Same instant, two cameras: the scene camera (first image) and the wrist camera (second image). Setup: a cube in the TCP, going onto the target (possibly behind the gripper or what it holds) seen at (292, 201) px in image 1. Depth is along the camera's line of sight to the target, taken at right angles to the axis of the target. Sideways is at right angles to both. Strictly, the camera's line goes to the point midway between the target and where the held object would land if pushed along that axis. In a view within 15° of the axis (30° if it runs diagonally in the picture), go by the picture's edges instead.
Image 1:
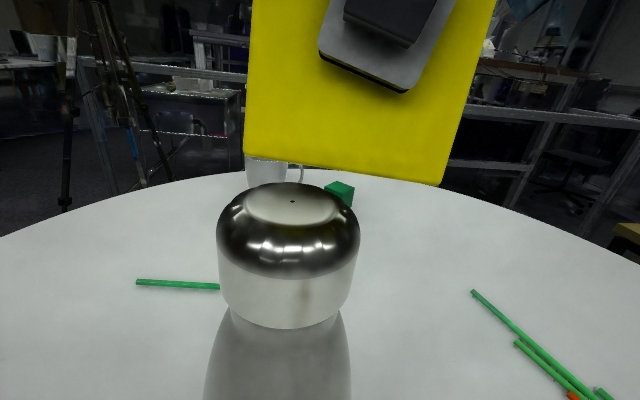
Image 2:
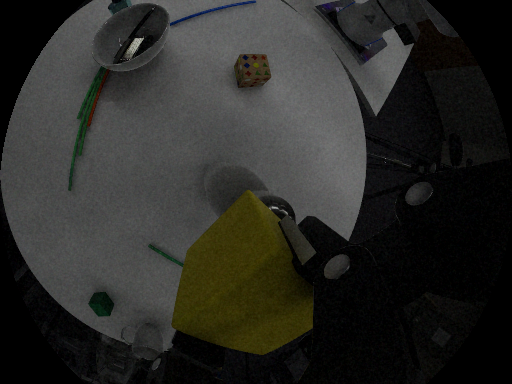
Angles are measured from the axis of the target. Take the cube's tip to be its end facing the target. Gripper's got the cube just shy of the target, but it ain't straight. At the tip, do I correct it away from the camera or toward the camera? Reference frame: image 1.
Away

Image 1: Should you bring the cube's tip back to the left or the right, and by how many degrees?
The right, 2°

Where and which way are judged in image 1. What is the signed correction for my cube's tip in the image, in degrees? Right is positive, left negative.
2°

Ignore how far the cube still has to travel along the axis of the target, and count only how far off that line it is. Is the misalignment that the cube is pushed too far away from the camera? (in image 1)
Yes

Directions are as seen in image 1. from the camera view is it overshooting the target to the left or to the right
to the right

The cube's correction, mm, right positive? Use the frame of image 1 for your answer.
-12.4 mm
